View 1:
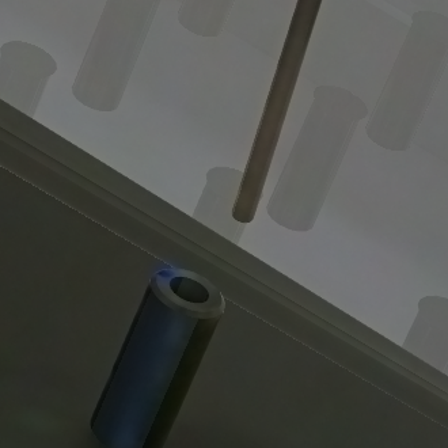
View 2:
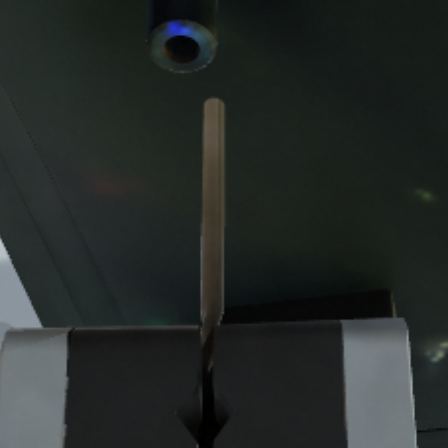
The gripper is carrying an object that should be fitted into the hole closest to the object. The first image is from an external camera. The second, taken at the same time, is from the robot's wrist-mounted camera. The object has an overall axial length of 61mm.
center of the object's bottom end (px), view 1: (241, 217)
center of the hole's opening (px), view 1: (189, 290)
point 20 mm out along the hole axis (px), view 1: (269, 106)
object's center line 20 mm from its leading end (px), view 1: (304, 18)
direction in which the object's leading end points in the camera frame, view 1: [-0.26, 0.85, 0.46]
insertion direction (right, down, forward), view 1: [-0.33, 0.79, 0.51]
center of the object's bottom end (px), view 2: (214, 104)
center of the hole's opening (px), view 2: (181, 49)
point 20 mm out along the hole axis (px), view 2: (176, 204)
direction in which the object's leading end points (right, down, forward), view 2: [-0.03, -0.72, 0.69]
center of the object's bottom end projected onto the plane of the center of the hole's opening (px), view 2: (214, 51)
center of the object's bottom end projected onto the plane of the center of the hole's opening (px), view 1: (213, 282)
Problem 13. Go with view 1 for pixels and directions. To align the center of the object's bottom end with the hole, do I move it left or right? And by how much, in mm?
left, 1.7 mm
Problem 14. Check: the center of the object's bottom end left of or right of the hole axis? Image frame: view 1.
right
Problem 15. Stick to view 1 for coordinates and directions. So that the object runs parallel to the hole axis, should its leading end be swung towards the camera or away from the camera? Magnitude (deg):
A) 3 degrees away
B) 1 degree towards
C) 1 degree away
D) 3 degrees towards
A
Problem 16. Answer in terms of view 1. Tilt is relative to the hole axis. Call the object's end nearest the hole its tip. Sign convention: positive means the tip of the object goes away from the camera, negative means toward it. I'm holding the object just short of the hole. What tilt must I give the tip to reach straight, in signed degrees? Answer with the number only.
3
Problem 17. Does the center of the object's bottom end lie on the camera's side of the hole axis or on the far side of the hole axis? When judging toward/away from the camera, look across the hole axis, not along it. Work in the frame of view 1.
far side
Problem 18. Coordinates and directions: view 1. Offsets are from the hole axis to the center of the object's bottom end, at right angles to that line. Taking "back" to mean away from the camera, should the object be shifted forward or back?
forward
